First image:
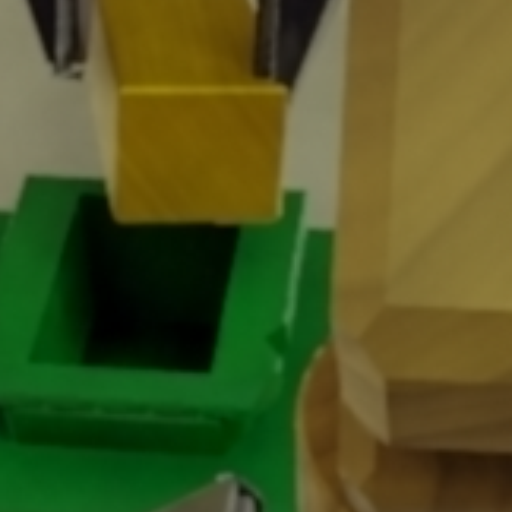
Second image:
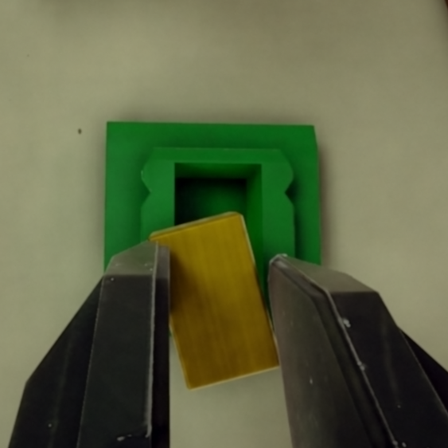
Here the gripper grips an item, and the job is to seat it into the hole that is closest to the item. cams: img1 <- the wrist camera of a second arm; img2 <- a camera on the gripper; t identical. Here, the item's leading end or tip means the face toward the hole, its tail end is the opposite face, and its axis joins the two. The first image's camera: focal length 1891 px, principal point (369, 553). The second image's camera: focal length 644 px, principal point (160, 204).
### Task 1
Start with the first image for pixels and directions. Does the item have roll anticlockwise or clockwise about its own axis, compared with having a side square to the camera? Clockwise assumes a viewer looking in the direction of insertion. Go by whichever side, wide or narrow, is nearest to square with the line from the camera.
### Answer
anticlockwise
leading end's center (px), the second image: (209, 290)
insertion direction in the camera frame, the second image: [-0.05, 0.14, 0.99]
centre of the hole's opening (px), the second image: (218, 232)
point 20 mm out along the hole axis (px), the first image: (126, 104)

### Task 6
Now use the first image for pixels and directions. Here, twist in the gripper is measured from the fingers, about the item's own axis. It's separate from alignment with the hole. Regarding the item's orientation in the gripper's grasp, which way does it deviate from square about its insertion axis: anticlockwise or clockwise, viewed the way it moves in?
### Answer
Anticlockwise

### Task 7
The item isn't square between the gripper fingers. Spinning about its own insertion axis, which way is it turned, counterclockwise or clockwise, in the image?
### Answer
counterclockwise

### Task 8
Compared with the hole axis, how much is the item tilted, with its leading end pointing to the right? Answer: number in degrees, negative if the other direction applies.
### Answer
-5

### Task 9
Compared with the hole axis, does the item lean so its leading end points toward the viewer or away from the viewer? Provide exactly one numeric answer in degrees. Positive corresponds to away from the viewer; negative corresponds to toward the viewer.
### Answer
-7
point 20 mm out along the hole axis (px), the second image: (235, 220)
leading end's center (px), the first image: (181, 163)
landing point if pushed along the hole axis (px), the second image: (205, 291)

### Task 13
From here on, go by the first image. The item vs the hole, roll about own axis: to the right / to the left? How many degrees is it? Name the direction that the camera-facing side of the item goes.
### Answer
15° right

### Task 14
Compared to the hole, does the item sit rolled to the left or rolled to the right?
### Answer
right

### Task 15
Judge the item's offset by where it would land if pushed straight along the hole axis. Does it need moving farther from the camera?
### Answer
No.

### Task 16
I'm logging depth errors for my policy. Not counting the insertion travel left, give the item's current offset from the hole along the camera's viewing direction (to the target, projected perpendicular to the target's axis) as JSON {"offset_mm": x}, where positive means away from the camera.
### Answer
{"offset_mm": 10.6}
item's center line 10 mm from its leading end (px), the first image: (184, 70)
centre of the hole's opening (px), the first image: (141, 279)
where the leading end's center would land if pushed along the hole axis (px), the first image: (184, 213)

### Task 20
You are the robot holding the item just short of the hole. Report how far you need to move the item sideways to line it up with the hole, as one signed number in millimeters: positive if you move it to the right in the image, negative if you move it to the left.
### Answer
-4.8 mm

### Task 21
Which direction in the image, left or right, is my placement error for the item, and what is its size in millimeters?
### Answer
Right, 4.8 mm
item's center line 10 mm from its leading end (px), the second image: (212, 298)
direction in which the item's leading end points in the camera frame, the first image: [-0.10, 0.78, 0.62]

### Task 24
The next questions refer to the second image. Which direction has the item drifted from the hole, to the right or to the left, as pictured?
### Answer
It has drifted to the left.
